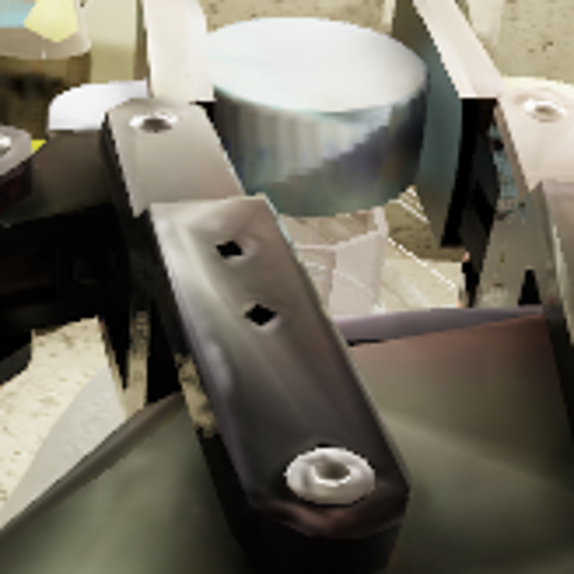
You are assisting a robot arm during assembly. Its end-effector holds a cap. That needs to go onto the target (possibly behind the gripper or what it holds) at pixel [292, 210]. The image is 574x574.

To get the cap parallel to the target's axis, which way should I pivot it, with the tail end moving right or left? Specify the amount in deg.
0°

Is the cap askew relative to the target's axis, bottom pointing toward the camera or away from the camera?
away

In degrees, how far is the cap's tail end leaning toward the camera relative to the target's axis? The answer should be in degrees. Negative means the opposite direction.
9

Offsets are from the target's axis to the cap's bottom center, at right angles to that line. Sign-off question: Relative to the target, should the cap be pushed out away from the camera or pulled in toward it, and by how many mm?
In toward the camera, 2 mm

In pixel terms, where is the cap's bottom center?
(298, 157)

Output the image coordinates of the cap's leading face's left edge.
(179, 145)

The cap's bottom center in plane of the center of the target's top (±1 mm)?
no

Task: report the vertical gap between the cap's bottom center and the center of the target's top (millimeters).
7 mm

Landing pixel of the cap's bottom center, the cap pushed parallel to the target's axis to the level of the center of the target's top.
(293, 203)

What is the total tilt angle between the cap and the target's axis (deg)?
9°
